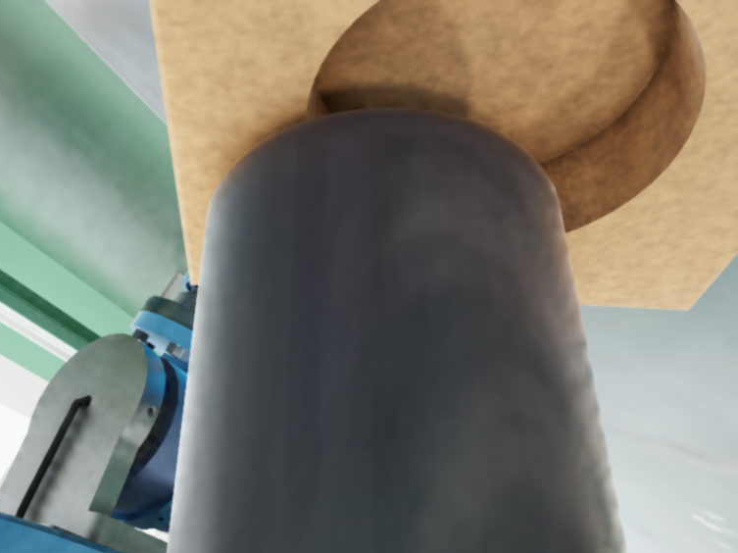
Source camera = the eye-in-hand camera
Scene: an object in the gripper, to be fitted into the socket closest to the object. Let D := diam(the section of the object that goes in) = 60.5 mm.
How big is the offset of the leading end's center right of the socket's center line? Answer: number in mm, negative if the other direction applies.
-21
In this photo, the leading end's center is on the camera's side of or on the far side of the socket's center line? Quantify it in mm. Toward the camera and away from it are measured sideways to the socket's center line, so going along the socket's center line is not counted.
Far side, 15 mm
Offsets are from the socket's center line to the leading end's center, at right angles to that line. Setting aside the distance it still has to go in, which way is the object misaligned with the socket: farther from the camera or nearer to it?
Farther
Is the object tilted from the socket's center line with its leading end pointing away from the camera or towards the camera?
Towards
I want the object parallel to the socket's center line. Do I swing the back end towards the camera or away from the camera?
Towards
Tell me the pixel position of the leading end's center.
(381, 217)
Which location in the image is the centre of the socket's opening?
(499, 131)
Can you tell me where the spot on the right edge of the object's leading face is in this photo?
(549, 200)
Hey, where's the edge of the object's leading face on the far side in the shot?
(398, 295)
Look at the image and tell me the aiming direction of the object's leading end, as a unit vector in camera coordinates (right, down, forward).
[-0.02, -0.87, 0.50]
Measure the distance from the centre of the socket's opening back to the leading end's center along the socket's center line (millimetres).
3 mm
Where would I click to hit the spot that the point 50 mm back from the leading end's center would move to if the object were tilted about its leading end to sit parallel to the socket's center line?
(390, 495)
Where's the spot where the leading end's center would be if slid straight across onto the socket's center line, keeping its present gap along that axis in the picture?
(501, 143)
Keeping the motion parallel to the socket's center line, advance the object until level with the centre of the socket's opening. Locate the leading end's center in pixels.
(381, 205)
